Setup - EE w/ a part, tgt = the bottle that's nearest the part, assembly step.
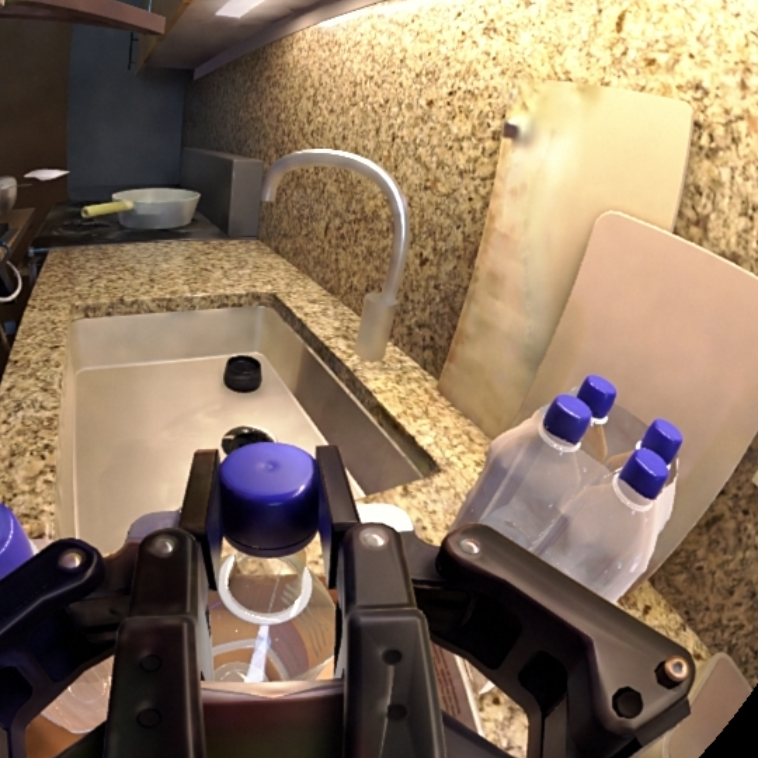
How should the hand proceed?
Swing the part's top 8° right and 8° towards the camera, pivoting on its bottom. Shift the part 2.3 mm right and 1.5 mm towards the camera. Then push it straight on.
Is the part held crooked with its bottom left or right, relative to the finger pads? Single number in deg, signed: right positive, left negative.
-1
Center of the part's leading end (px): [269, 524]
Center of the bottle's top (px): [271, 555]
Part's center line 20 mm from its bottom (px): [268, 471]
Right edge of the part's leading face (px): [319, 527]
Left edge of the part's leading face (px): [221, 519]
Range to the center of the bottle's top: 14.0 cm
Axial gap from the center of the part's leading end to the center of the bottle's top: 14.4 mm
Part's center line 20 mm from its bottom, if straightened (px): [278, 479]
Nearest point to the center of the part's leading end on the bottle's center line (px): [276, 529]
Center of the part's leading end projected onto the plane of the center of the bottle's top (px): [264, 550]
